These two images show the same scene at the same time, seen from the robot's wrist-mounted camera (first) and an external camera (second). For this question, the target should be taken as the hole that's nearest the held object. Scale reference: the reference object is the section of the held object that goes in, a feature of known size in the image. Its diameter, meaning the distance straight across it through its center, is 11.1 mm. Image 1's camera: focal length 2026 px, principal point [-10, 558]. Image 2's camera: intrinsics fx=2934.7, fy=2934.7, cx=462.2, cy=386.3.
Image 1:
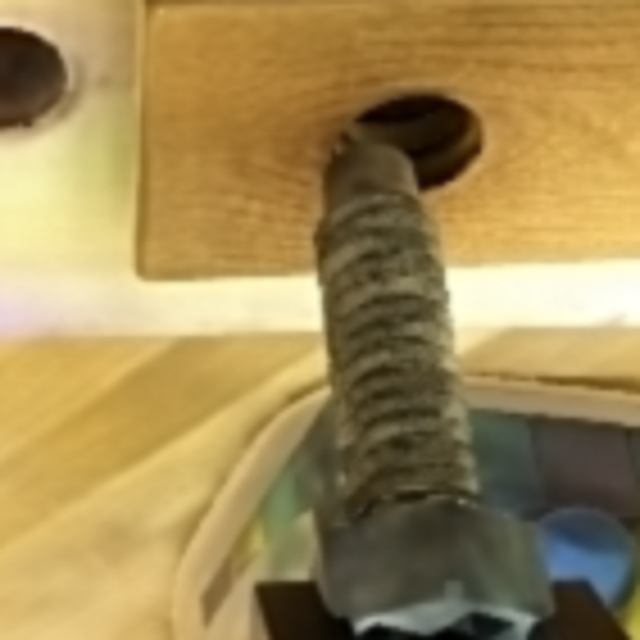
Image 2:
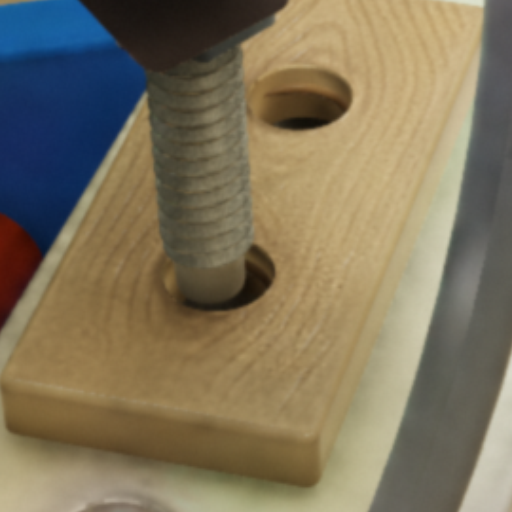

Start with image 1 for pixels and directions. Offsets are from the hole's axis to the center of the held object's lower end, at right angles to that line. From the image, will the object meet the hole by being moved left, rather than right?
No
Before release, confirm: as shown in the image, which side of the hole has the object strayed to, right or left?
Left
